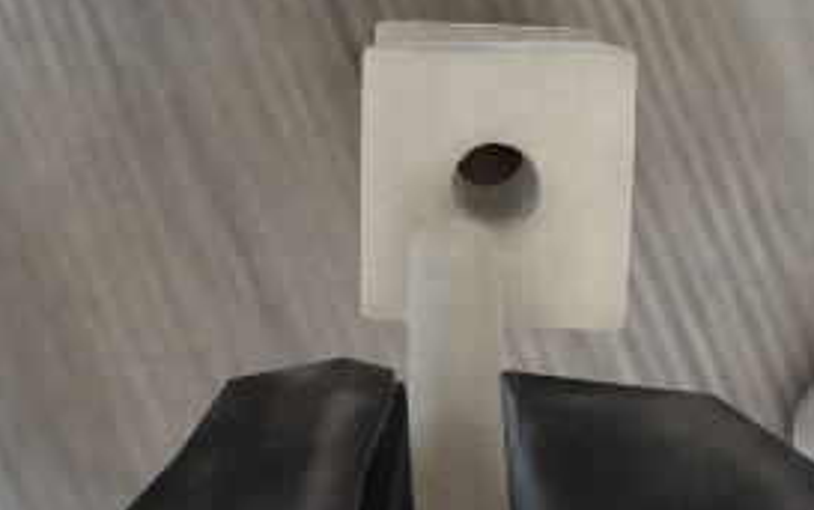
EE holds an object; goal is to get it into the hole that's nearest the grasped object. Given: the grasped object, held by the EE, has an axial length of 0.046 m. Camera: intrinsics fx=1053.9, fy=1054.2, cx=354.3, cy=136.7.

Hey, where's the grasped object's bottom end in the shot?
(452, 249)

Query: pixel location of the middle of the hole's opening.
(496, 186)

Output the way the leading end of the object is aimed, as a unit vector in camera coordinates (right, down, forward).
[0.06, -0.51, 0.86]

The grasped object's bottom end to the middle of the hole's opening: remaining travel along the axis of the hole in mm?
Unclear when looking along the axis: roughly 2 to 15 mm. A side view would settle it.

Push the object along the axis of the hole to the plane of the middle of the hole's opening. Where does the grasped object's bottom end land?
(453, 235)

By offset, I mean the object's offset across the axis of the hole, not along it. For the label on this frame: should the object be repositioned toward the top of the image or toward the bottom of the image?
Top

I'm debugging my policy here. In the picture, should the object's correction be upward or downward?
Upward

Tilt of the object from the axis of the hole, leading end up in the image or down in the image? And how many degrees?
24 deg up

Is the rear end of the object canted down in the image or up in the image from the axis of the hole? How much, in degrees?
24 deg down
